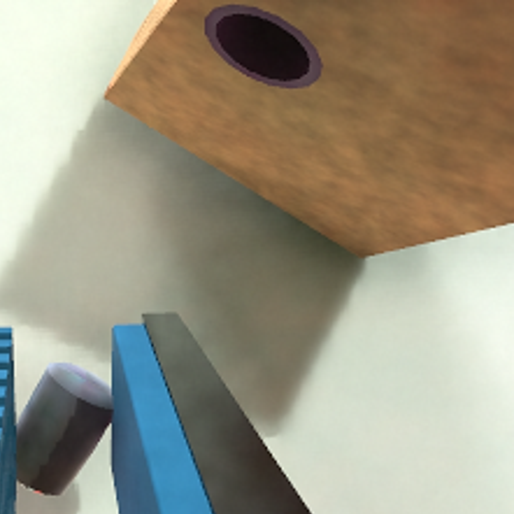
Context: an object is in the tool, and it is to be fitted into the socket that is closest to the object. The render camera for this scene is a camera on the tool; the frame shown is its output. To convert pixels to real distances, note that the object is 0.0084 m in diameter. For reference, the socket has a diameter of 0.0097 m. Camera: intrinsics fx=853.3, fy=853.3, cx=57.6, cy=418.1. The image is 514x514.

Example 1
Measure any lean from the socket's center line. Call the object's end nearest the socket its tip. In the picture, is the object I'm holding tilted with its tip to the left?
No
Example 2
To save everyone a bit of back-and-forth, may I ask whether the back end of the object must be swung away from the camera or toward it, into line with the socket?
Toward
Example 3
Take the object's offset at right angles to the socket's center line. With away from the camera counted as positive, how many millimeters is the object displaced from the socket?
6.2 mm
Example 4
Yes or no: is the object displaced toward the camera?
No
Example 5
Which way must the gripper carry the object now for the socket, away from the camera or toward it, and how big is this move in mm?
Toward the camera, 6.2 mm.
